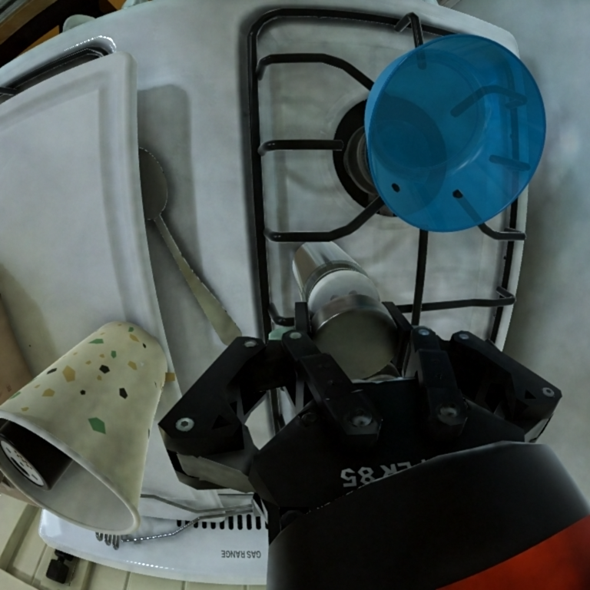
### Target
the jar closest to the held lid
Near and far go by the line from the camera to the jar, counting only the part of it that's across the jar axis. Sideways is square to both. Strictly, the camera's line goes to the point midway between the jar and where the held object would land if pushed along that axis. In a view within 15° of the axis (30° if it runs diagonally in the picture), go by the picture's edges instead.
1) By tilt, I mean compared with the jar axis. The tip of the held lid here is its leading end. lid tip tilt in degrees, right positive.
6
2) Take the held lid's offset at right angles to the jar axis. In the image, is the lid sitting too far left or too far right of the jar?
Left
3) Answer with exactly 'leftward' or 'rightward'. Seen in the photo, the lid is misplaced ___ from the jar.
leftward
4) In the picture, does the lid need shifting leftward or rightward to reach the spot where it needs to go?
It needs shifting rightward.
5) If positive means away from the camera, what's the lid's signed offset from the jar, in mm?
+7.4 mm
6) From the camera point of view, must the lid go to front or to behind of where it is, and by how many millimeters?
To front, 7.4 mm
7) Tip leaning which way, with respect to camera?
Toward the camera.
